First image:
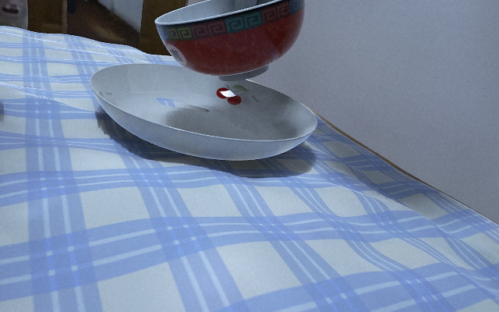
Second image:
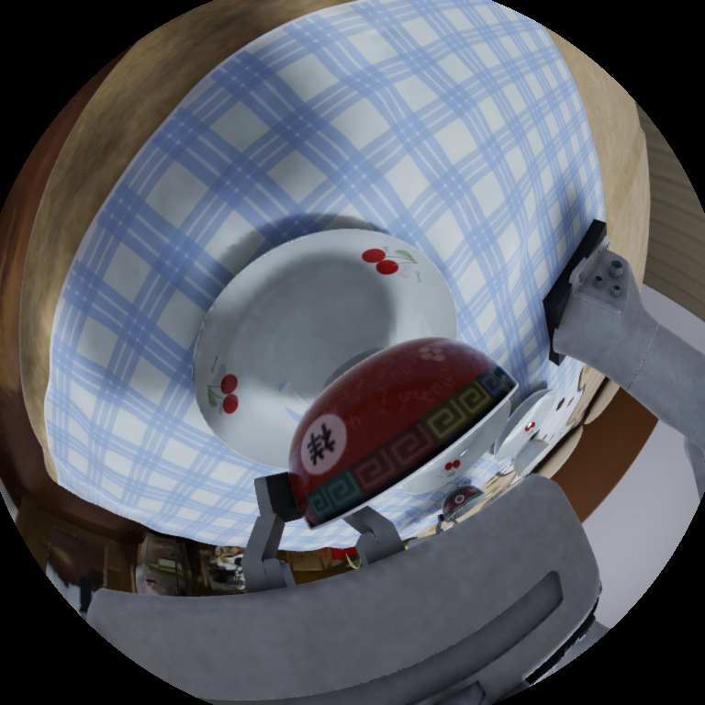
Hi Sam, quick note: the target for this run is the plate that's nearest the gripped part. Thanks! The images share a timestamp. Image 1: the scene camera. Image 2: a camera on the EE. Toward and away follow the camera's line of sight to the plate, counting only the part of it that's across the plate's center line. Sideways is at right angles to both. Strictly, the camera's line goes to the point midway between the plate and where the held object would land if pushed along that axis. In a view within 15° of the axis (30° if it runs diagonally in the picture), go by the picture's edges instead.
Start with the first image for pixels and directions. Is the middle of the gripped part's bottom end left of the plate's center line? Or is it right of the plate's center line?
right
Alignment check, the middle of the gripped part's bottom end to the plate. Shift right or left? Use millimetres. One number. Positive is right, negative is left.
-24.2
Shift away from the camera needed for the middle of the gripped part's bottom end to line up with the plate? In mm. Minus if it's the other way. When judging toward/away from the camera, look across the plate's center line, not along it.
4.1
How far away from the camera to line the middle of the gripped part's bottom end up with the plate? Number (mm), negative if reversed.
4.1
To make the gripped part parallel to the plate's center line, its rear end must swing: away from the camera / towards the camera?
away
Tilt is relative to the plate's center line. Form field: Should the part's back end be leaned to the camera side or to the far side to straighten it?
The back end should be leaned 5° to the far side.
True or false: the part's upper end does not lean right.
true
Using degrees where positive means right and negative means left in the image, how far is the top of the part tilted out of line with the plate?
-24°
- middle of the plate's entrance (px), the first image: (209, 94)
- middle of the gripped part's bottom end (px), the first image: (243, 72)
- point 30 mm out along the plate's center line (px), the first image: (216, 59)
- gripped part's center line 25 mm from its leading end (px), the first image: (237, 41)
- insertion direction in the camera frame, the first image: [-0.22, 0.89, 0.40]
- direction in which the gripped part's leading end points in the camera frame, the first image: [0.20, 0.86, 0.48]
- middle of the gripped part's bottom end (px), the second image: (357, 375)
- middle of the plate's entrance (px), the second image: (344, 381)
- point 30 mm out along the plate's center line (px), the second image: (363, 412)
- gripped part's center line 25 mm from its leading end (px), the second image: (384, 414)
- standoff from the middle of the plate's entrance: 26.0 mm
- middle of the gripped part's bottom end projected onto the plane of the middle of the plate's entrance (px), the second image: (340, 351)
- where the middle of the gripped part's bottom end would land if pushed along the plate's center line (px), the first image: (237, 101)
